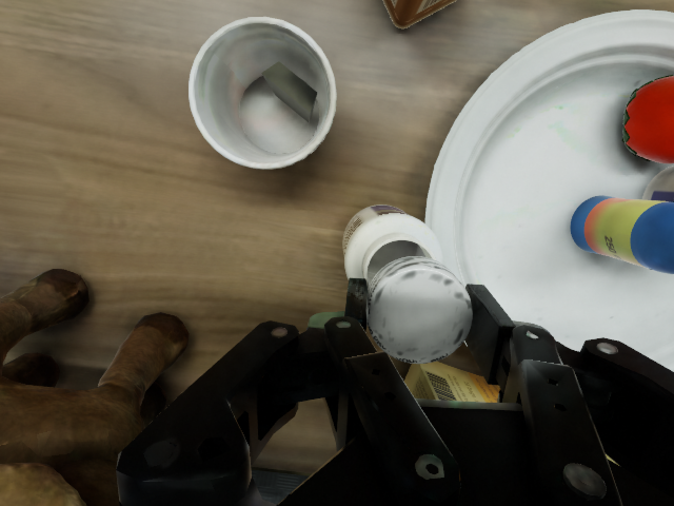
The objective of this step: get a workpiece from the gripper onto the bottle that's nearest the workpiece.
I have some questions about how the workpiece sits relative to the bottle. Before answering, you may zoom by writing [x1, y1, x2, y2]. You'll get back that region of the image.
[310, 160, 510, 360]
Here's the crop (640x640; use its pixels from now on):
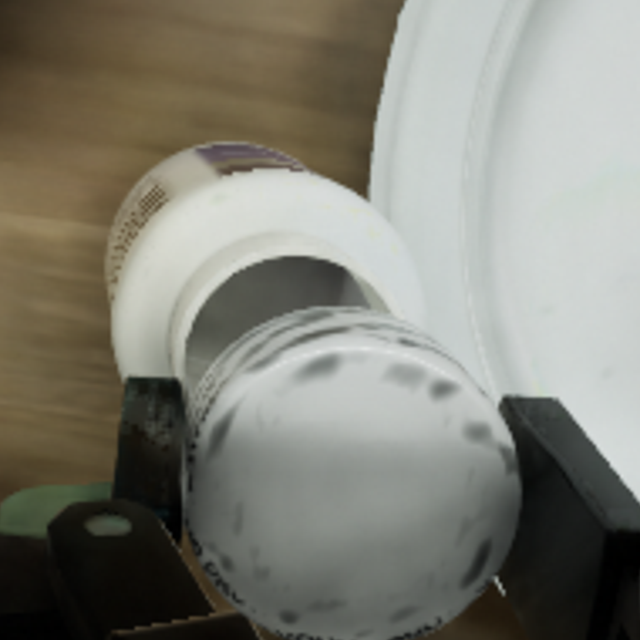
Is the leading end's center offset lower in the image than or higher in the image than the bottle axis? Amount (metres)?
Lower, 0.010 m
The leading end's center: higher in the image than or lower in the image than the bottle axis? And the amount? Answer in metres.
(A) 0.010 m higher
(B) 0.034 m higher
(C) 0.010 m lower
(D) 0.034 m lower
C
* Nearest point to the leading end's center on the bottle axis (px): (299, 373)
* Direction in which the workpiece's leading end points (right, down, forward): [0.05, -0.23, 0.97]
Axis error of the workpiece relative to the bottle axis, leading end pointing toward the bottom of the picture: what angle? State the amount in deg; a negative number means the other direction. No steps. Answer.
-2
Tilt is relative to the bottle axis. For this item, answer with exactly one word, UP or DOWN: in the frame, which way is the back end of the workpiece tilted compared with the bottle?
DOWN
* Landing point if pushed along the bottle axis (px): (324, 437)
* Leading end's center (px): (332, 449)
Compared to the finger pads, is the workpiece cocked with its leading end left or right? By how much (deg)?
Right, 1°
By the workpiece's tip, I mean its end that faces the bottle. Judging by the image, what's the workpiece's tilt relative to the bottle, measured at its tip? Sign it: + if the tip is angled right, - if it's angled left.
3°
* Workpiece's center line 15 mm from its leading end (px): (349, 493)
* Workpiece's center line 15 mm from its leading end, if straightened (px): (356, 488)
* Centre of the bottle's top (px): (292, 363)
